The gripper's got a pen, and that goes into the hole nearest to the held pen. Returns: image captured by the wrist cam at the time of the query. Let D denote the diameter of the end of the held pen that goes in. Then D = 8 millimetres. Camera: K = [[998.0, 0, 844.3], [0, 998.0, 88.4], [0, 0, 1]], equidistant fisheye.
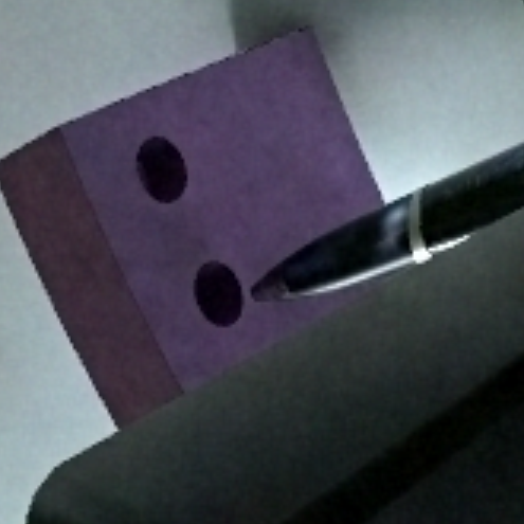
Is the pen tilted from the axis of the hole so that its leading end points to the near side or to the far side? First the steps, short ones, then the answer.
If it were straight, the pen would be seen about 44° from end-on
It's seen about 38° from end-on
Its tail end leans 44 - 38 = 6° to the near side, so its leading end points to the far side
Final answer: Far side
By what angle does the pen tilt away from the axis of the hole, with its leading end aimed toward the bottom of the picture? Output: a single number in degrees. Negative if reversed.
3
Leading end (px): (256, 293)
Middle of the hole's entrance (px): (219, 293)
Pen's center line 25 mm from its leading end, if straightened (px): (345, 267)
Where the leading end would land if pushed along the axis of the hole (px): (221, 303)
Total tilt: 6 deg
